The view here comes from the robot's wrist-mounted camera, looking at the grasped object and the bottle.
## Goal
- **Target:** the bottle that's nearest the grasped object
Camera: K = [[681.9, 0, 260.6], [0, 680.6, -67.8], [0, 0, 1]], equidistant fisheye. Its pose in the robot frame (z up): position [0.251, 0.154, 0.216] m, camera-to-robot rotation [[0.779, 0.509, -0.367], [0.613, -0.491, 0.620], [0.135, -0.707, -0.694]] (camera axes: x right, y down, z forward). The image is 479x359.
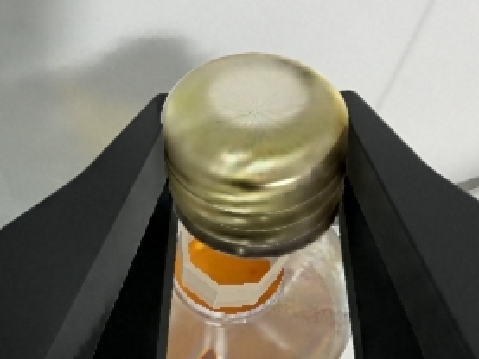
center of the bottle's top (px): [234, 242]
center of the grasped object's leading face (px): [257, 185]
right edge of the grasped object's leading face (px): [342, 201]
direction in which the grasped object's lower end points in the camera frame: [-0.01, 0.83, 0.55]
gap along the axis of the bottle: 34.1 mm
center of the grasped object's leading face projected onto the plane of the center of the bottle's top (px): [235, 249]
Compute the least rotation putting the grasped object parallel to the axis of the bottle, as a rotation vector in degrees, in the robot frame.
[4, 12, 0]
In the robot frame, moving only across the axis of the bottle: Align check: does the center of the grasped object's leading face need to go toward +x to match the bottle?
no
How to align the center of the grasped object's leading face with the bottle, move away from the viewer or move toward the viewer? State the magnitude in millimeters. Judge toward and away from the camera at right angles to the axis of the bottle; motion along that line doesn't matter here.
away, 1.5 mm
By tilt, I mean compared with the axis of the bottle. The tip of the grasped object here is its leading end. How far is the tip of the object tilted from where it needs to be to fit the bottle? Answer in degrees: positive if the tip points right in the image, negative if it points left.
+10°
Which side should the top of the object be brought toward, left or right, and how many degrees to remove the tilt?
Right, 10°
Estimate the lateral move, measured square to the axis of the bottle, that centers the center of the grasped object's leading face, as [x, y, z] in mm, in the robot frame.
[-1.3, 1.1, 0.0]
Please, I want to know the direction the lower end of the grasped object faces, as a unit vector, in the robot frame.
[0.21, -0.07, -0.97]
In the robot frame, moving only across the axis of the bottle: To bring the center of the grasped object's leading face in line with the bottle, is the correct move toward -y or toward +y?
+y
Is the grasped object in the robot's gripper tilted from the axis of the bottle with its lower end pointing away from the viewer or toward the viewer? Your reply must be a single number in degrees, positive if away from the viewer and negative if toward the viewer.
-9
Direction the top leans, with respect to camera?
Away from the camera.
